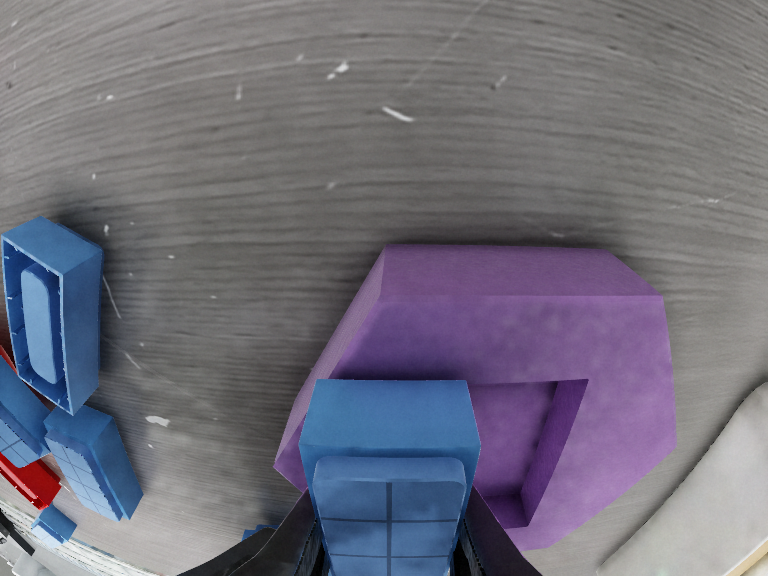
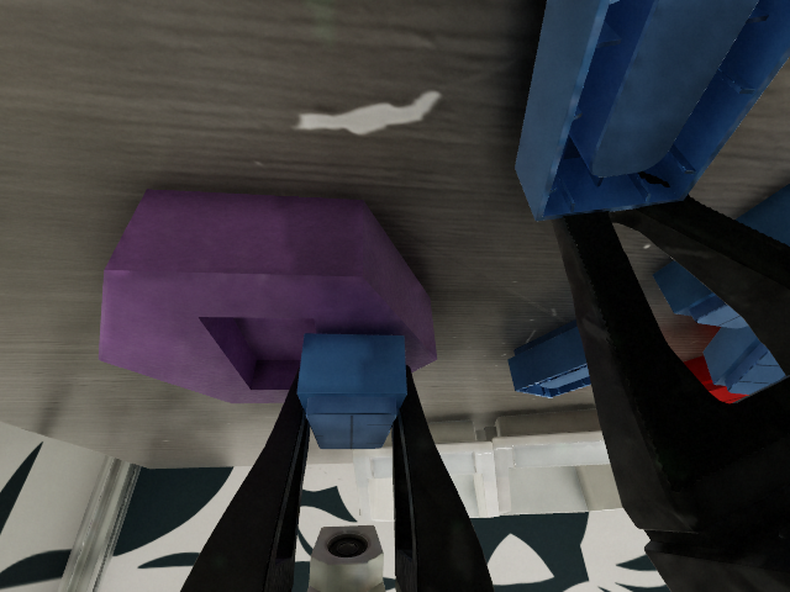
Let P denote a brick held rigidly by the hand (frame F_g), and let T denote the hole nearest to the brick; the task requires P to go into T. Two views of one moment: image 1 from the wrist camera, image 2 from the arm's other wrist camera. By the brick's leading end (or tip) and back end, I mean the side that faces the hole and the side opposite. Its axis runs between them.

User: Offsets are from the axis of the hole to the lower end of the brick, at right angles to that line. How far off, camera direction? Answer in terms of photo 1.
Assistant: 8 mm too close to the camera.
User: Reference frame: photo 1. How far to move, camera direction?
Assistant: 8 mm away from the camera.
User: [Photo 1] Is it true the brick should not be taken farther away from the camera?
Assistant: No
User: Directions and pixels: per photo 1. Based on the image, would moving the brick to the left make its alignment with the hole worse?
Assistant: Yes
